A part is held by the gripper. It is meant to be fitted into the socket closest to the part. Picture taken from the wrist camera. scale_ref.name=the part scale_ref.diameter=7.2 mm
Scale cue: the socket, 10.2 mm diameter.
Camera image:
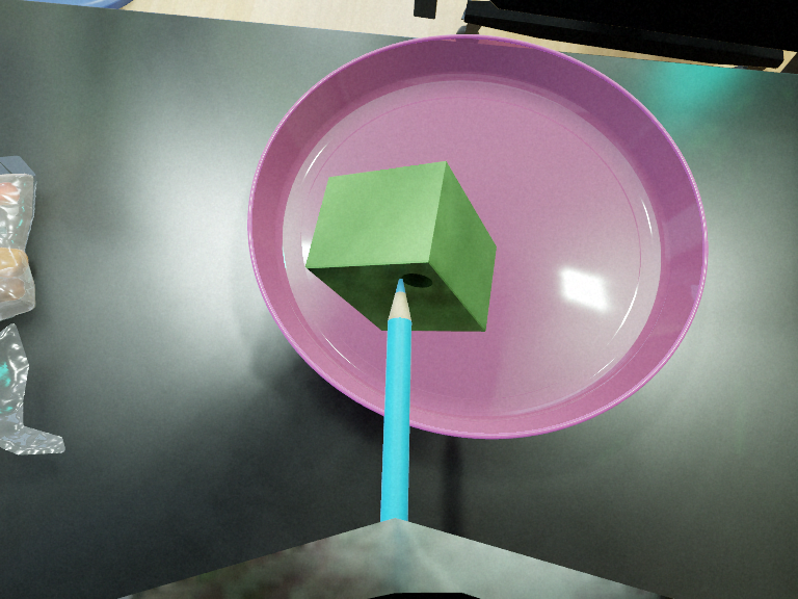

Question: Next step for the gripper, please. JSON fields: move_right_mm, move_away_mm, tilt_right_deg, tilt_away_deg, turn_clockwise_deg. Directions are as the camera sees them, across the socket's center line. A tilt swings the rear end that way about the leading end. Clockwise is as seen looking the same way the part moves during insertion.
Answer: {"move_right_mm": 5.1, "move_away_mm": 4.1, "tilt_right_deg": -9, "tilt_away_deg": 1, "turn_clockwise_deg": 0}
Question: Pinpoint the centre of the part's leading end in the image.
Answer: (400, 278)
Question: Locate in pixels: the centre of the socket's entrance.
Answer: (417, 280)
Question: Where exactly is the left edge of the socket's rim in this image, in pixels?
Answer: (401, 277)
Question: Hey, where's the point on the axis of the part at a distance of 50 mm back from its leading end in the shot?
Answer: (396, 441)
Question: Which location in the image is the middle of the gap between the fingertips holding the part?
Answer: (391, 595)
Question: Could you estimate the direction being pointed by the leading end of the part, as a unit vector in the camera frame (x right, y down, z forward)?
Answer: [0.03, -0.92, 0.40]
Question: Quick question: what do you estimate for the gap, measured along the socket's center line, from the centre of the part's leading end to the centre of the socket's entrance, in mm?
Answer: 2 mm
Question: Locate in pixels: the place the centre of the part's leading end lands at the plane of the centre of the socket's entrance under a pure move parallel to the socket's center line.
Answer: (402, 272)
